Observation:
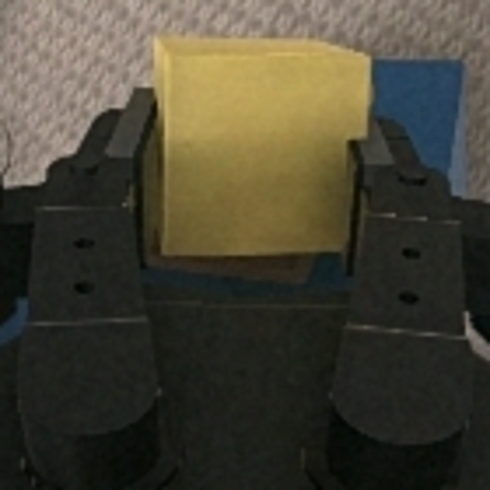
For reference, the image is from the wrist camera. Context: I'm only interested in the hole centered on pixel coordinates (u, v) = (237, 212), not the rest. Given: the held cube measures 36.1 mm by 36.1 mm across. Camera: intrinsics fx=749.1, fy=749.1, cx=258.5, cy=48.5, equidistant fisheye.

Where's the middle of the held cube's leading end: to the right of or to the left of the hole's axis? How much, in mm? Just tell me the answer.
Right, 1.5 mm

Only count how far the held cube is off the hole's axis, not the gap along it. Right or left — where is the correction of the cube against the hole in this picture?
Left

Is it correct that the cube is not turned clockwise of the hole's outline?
Yes

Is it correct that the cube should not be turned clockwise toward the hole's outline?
No

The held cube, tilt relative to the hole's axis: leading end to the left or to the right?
Left

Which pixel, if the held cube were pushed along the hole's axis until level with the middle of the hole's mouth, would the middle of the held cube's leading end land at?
(254, 269)

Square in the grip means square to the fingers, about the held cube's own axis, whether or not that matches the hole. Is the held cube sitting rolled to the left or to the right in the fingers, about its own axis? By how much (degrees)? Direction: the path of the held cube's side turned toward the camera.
Right, 10 deg

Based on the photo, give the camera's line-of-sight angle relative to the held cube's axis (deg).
72 deg

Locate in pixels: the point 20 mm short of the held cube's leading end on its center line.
(250, 127)

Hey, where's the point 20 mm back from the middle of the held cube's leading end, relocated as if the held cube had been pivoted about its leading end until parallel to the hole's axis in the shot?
(231, 139)

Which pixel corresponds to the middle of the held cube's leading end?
(246, 224)

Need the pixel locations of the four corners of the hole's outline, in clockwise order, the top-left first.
(193, 165), (332, 173), (292, 271), (133, 253)

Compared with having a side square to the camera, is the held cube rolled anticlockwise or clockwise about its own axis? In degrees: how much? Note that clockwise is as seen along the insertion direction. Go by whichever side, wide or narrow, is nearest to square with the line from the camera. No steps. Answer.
Anticlockwise, 11 deg

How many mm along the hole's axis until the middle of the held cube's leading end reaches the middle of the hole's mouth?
12.0 mm

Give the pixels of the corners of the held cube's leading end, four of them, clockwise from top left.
(151, 199), (310, 197), (361, 251), (162, 258)

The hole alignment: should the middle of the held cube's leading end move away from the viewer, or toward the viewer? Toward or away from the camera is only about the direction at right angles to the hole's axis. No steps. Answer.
Away

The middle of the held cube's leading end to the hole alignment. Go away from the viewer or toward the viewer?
Away

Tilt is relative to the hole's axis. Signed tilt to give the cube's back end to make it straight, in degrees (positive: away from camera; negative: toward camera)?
-18°

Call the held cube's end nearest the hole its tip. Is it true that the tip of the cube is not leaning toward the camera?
No
